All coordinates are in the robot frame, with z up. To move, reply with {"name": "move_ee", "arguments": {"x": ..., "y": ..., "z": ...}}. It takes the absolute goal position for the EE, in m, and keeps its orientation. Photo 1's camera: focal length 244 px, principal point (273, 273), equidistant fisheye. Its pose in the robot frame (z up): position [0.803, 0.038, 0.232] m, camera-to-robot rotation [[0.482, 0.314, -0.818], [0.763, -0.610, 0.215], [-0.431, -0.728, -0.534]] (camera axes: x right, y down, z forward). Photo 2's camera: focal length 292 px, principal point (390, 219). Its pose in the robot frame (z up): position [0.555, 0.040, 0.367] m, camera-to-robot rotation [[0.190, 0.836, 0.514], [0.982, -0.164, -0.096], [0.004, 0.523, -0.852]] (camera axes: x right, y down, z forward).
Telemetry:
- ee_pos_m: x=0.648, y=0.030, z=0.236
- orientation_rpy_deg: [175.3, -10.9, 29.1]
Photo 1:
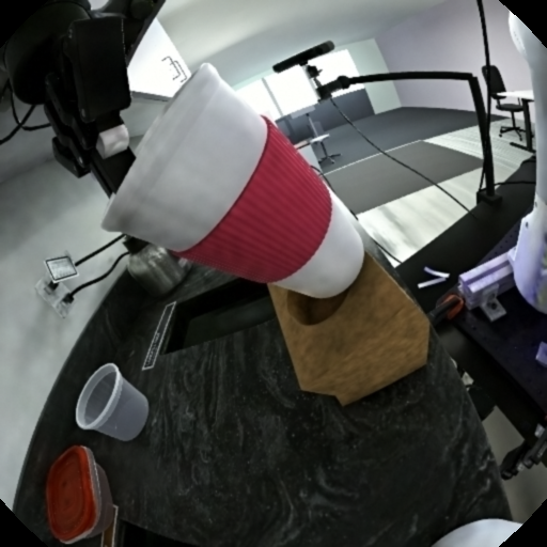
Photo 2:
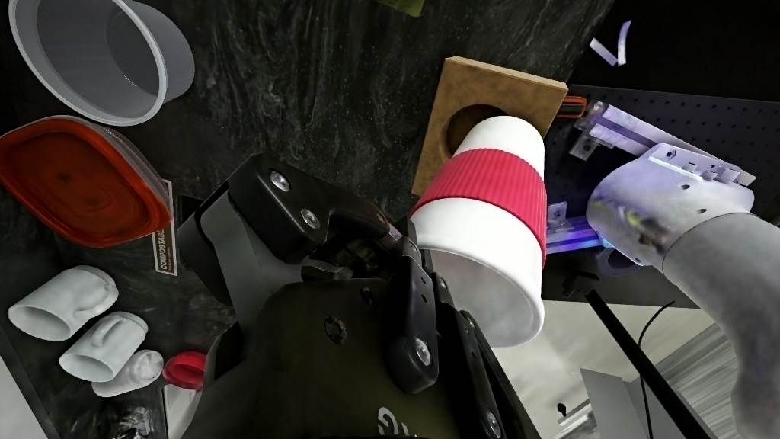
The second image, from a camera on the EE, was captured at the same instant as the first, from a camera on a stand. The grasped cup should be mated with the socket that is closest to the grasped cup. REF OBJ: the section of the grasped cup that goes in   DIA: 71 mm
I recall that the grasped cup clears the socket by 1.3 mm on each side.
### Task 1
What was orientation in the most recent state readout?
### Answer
[175.3, -10.9, 29.1]
